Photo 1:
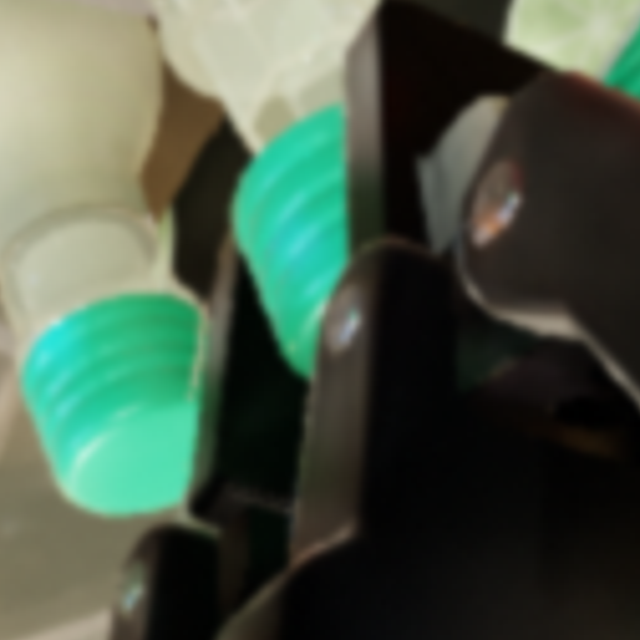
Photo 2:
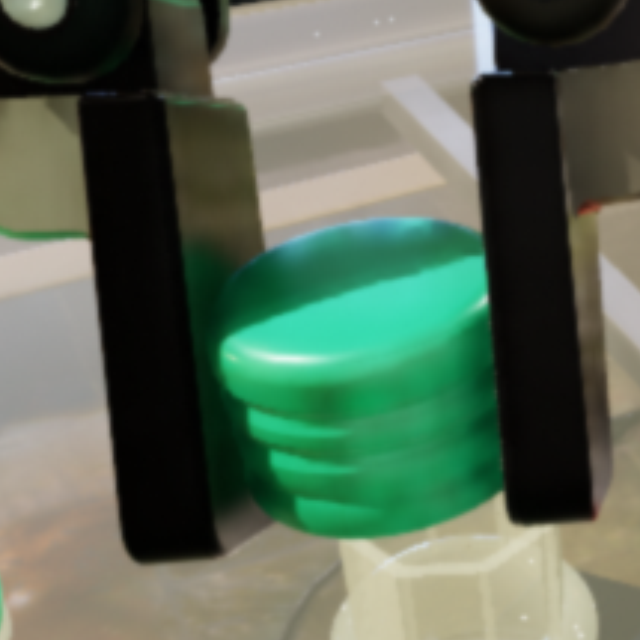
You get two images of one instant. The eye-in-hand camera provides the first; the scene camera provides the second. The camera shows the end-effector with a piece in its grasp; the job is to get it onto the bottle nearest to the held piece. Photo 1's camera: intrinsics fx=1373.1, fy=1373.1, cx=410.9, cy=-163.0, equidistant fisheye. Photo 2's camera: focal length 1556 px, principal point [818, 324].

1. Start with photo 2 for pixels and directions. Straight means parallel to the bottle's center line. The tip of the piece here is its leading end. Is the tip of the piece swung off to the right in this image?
Yes.
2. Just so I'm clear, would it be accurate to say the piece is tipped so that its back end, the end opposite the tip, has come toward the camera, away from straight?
No
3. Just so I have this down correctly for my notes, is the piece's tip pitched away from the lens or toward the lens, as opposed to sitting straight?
Toward
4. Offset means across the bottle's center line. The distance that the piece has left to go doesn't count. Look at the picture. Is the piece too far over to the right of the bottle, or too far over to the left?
left
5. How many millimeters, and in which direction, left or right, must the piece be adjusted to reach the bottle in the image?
3.8 mm, right
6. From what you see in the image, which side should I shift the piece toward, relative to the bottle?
The right
